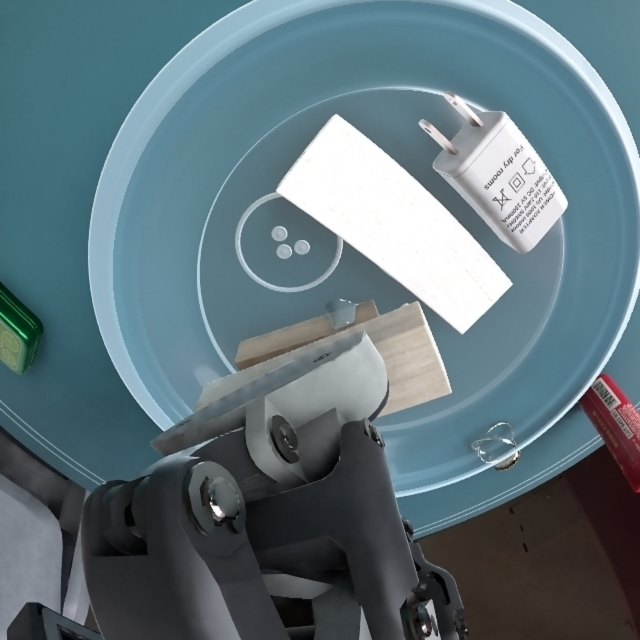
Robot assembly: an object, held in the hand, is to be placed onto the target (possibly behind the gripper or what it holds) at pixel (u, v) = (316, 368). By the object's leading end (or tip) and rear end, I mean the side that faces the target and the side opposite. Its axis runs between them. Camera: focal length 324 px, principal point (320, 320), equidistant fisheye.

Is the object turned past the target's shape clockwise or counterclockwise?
counterclockwise
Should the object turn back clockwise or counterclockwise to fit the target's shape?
clockwise
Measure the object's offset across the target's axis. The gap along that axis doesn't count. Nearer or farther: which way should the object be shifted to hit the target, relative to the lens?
Farther
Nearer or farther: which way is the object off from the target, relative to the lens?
Nearer
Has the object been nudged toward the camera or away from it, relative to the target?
Toward it
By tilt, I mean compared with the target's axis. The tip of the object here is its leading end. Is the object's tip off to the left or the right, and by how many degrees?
The right, 8°
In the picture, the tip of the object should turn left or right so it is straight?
left
